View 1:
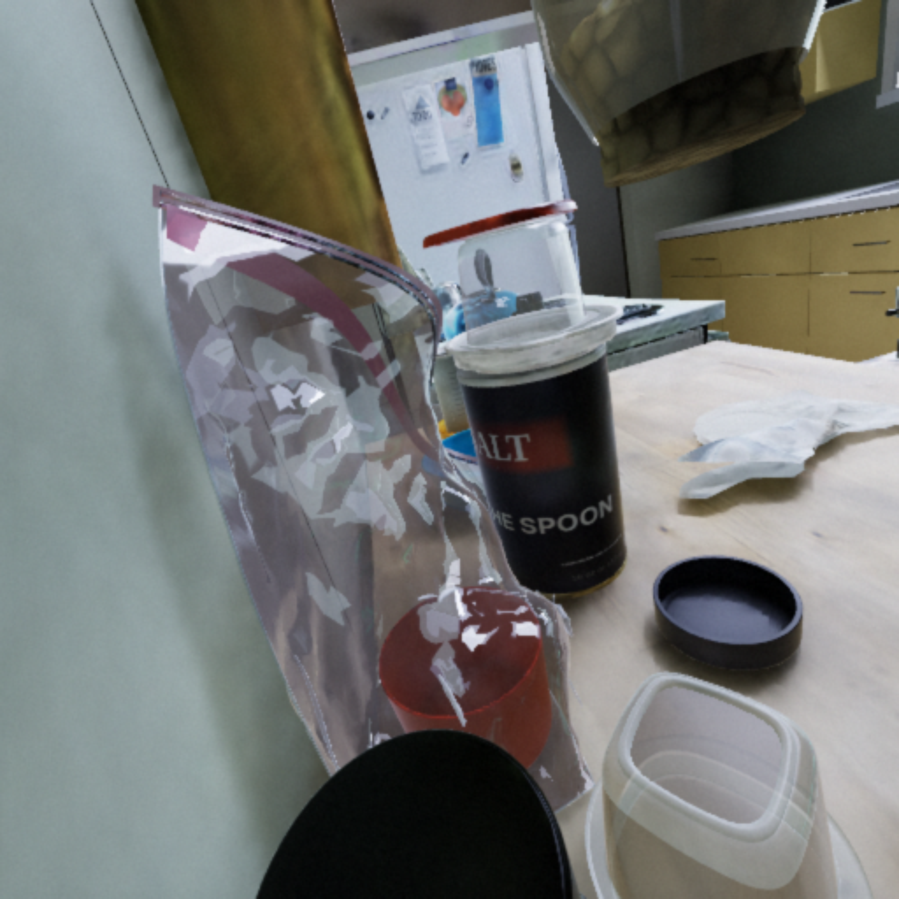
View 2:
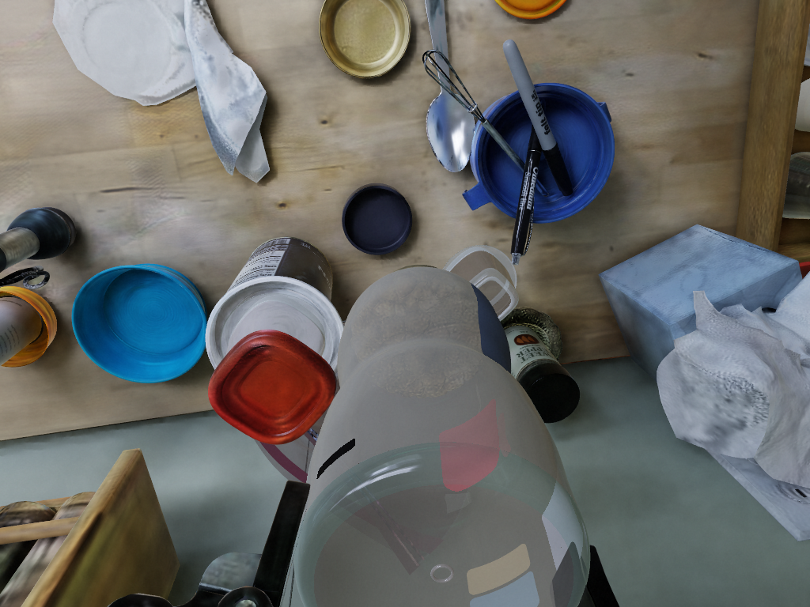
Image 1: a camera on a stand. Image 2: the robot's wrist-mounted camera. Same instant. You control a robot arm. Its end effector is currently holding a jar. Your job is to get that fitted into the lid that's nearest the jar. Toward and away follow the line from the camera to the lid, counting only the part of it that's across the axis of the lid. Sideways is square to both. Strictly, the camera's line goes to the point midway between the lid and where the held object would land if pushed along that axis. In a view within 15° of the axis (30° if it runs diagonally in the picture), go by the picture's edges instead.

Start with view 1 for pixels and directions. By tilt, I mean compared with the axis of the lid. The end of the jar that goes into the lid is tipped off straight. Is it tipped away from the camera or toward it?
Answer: toward
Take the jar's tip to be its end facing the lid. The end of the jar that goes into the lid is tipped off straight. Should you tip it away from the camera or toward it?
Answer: away
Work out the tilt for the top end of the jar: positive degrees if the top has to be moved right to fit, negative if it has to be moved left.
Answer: +4°
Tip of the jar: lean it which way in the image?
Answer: Left
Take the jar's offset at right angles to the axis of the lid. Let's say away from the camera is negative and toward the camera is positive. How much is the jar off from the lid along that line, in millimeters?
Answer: +18.6 mm
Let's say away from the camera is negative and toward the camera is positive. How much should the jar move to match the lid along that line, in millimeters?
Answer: -18.6 mm
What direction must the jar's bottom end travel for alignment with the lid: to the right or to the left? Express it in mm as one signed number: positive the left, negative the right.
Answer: -2.3
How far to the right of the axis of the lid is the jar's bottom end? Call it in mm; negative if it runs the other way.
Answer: -2.3
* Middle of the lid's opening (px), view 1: (722, 594)
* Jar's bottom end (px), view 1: (695, 154)
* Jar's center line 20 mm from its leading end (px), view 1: (687, 84)
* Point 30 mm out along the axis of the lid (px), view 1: (720, 544)
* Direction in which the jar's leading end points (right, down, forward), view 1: [0.27, 0.92, 0.28]
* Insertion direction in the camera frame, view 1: [0.24, 0.90, 0.36]
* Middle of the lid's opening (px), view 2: (377, 221)
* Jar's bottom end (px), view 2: (418, 310)
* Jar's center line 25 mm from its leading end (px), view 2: (420, 328)
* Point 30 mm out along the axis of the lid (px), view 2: (379, 228)
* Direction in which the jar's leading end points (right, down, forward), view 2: [-0.01, -0.38, 0.93]
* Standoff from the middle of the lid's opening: 194.8 mm
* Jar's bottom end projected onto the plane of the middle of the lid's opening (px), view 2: (393, 233)
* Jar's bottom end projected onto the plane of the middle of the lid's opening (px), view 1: (718, 621)
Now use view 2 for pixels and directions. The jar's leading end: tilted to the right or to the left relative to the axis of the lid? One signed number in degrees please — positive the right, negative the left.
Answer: 5
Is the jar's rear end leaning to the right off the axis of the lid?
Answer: No
